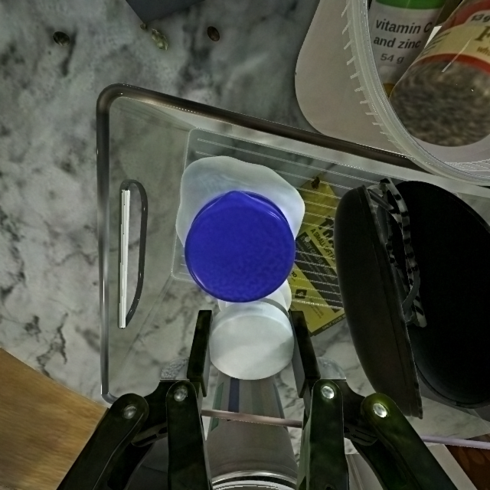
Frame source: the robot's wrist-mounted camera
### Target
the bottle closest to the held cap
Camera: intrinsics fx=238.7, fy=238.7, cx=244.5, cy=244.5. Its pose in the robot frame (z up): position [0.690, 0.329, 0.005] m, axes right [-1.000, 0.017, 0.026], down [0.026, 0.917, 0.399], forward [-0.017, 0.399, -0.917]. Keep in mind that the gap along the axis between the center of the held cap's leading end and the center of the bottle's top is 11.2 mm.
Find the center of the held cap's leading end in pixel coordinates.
[250, 334]

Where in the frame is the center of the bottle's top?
[257, 324]

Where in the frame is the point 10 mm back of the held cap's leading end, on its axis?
[251, 347]

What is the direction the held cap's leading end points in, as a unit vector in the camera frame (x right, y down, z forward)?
[-0.01, -0.40, 0.92]

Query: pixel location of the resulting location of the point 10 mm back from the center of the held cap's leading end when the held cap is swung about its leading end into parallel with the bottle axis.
[251, 348]

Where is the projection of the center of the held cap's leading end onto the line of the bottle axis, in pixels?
[258, 338]

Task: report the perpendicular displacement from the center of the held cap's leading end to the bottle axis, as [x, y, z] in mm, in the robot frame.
[-4.5, 3.3, 0.0]

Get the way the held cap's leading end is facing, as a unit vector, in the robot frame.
[-0.01, 0.00, -1.00]

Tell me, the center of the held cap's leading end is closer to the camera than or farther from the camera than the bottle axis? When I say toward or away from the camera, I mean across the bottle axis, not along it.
closer

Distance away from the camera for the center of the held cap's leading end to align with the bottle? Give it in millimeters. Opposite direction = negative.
4

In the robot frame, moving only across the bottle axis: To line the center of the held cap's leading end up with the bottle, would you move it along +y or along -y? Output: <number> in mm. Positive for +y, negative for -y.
3

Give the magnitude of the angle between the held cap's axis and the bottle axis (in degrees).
1
